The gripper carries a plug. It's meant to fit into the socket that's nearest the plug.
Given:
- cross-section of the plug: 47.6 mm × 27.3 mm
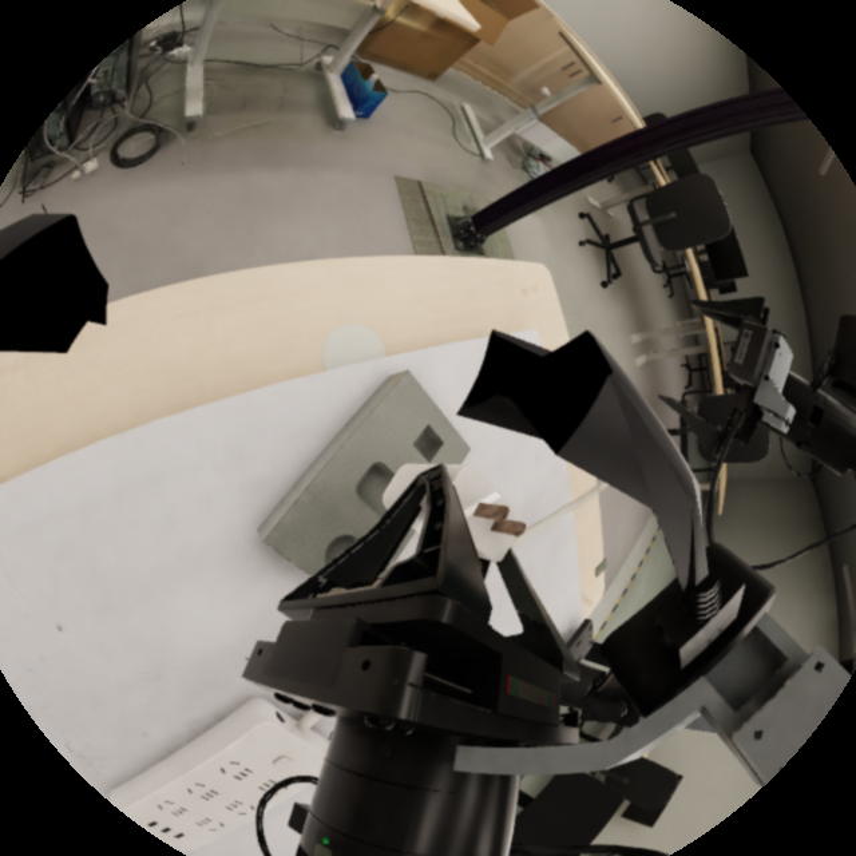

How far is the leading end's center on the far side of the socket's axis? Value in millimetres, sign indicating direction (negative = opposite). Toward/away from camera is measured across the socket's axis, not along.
-7.8
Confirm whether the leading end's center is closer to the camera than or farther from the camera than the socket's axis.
closer
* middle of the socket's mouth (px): (389, 497)
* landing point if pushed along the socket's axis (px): (379, 494)
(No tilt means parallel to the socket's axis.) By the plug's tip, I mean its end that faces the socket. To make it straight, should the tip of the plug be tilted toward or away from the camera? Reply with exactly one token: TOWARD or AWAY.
TOWARD
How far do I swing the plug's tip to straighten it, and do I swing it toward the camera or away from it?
3°, toward the camera
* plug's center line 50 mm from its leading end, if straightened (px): (490, 520)
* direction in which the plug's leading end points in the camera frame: [-0.57, 0.07, 0.81]
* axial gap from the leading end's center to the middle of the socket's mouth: 45.7 mm
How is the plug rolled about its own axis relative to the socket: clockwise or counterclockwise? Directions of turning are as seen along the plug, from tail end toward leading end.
counterclockwise
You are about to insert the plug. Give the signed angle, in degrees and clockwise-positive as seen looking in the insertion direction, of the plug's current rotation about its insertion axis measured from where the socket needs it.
-5°
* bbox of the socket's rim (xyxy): [351, 456, 422, 534]
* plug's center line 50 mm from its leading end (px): (487, 517)
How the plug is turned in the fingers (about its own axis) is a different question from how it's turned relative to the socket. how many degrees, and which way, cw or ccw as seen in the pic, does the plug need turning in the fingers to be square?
5° cw
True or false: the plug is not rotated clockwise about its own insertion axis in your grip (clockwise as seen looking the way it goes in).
True
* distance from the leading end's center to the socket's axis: 7.8 mm
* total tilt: 3 degrees
